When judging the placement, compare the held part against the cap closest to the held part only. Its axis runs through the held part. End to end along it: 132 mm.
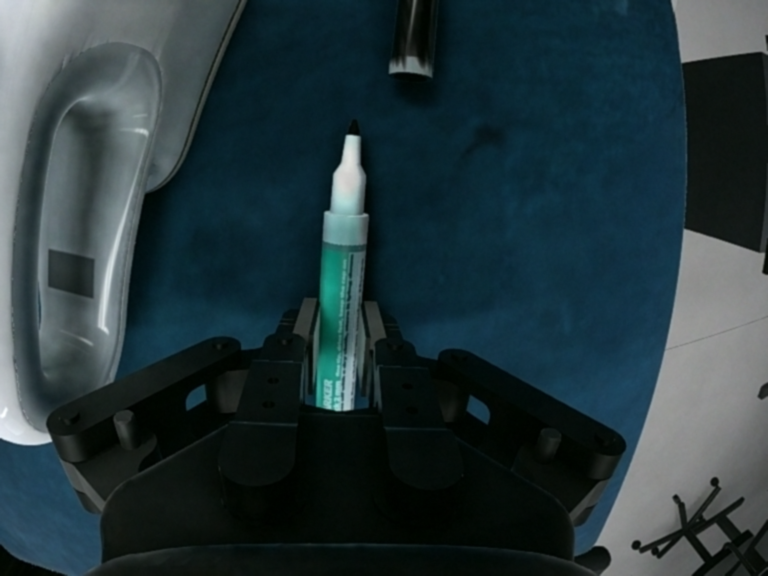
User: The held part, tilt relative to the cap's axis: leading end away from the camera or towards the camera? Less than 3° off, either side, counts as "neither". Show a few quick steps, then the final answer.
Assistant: If it were straight, the held part would be seen about 83° from end-on
It's seen about 83° from end-on
Its back end leans 83 - 83 = 0°
Final answer: neither

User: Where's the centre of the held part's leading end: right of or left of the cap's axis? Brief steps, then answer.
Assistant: Leading end at [354, 119], cap at [410, 77]
Gap along the axis ≈ 17.7 mm
Pushed straight in, it lands at [359, 72]
Its miss has a component of 51.0 px left
Scale that way ≈ 2.82 px/mm
Offset = 51.0 / 2.82 = 18.1 mm
Final answer: Left

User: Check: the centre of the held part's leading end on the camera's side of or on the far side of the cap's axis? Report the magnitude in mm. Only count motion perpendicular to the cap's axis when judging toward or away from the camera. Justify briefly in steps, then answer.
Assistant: Leading end at [354, 119], cap at [410, 77]
Gap along the axis ≈ 17.7 mm
Pushed straight in, it lands at [359, 72]
Its miss has a component of 0.8 px towards the camera
Scale that way ≈ 0.63 px/mm
Offset = 0.8 / 0.63 = 1.3 mm
Final answer: Camera's side, 1.3 mm
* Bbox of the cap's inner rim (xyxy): [393, 73, 427, 81]
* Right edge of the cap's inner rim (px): [427, 80]
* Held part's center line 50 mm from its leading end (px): [343, 256]
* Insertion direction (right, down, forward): [0.10, -0.95, -0.30]
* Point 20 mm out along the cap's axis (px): [405, 130]
